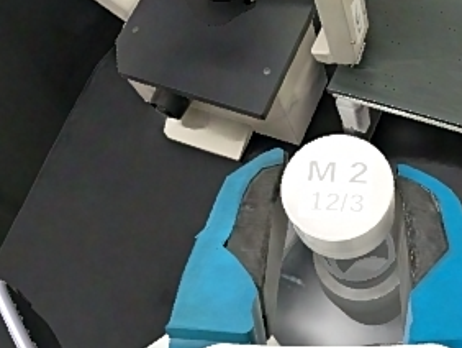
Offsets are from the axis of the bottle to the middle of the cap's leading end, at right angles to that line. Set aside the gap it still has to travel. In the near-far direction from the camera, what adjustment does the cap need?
Move it nearer the camera.
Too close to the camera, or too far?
Too far.
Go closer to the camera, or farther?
Closer.
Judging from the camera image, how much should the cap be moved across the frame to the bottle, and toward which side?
1.1 mm toward the right
